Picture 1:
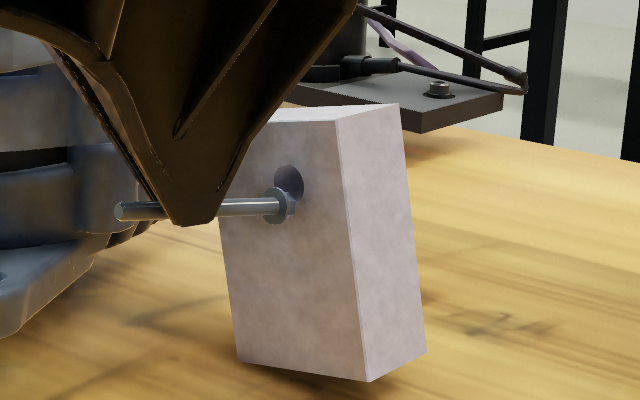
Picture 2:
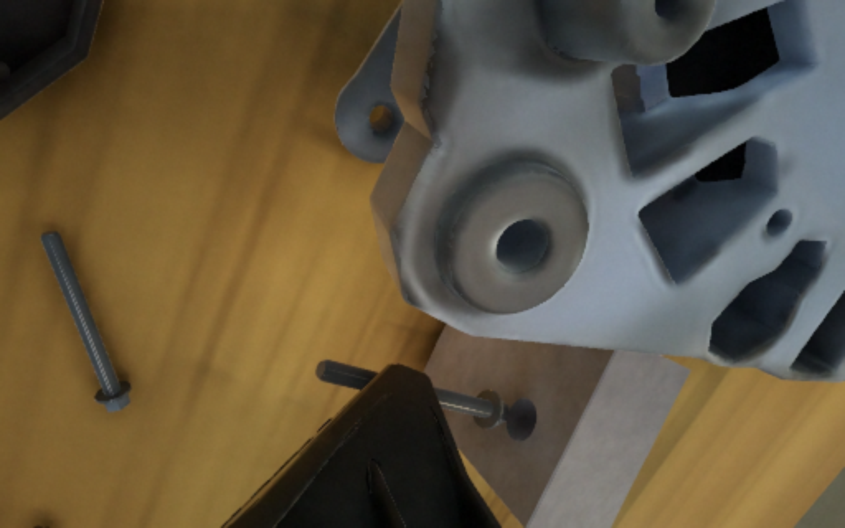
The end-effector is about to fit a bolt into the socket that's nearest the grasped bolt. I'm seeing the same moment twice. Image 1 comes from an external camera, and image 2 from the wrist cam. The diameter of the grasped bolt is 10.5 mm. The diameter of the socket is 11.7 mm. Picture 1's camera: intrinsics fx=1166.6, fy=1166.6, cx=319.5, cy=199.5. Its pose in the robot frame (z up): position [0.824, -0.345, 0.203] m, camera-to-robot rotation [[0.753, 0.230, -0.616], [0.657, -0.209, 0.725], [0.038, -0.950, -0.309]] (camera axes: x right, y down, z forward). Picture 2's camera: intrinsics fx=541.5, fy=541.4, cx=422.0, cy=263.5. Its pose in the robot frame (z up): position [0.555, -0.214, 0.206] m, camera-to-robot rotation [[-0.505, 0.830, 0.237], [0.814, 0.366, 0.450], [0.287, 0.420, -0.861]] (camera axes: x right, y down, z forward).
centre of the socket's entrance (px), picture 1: [288, 184]
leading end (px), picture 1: [288, 205]
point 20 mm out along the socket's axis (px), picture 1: [238, 199]
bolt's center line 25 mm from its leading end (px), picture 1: [223, 207]
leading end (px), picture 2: [500, 412]
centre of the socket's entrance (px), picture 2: [521, 419]
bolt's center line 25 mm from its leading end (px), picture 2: [437, 397]
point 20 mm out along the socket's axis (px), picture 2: [464, 401]
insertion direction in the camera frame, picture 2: [0.81, 0.37, 0.45]
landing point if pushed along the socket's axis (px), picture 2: [508, 414]
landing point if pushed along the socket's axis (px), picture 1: [295, 203]

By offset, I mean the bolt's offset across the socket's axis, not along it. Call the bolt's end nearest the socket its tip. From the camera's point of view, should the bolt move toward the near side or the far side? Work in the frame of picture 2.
Toward the near side.

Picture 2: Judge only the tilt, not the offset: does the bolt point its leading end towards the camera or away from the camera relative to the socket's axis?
away

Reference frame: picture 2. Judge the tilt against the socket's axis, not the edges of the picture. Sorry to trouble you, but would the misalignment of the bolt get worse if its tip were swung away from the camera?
Yes

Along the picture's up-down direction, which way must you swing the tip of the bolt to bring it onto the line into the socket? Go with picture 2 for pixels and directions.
Downward

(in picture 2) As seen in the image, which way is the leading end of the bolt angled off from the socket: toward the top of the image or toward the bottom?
top

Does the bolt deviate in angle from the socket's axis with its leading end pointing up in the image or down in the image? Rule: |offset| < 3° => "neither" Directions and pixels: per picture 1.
down

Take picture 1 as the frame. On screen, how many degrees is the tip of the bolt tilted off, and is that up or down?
11°, down
